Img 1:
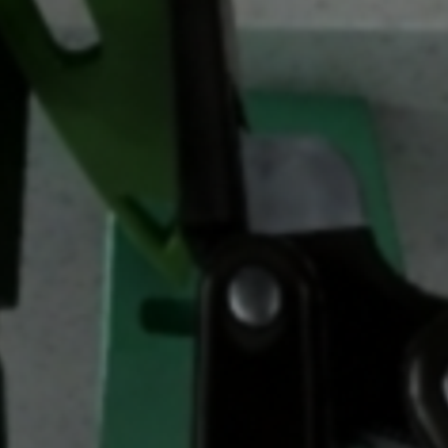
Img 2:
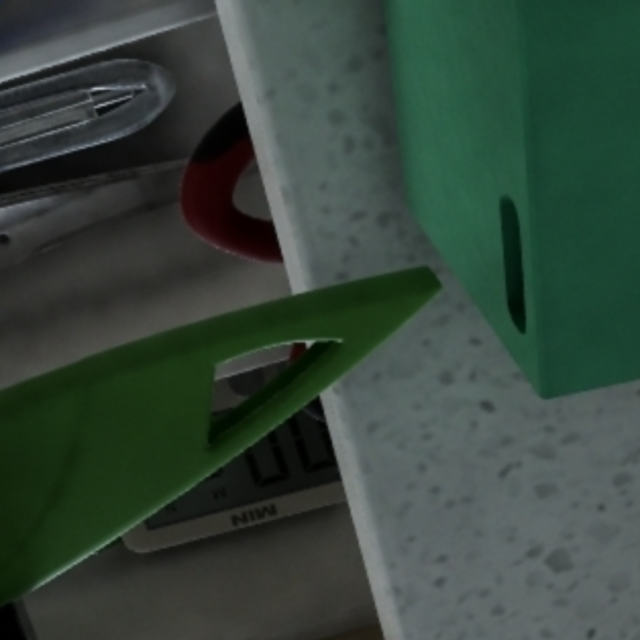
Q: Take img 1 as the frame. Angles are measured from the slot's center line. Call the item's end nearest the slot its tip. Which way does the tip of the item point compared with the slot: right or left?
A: Right

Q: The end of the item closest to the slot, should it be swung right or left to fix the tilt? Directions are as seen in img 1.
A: It should be swung left.

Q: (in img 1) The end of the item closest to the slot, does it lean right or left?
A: It leans right.

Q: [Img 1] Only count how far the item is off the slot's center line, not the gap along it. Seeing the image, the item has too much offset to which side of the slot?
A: The left

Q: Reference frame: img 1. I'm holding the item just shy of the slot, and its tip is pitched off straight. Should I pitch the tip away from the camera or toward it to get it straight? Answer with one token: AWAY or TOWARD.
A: TOWARD

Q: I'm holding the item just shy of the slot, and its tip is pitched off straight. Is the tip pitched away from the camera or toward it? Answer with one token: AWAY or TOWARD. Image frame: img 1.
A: AWAY

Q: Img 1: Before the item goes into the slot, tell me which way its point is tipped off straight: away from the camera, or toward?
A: Away

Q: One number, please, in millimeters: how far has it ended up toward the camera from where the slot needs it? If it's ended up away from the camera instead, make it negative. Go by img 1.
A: -2.4 mm

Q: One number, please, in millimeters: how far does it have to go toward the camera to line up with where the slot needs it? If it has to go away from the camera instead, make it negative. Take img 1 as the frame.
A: +2.4 mm

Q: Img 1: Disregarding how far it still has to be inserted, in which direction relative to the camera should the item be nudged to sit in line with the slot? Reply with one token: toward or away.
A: toward
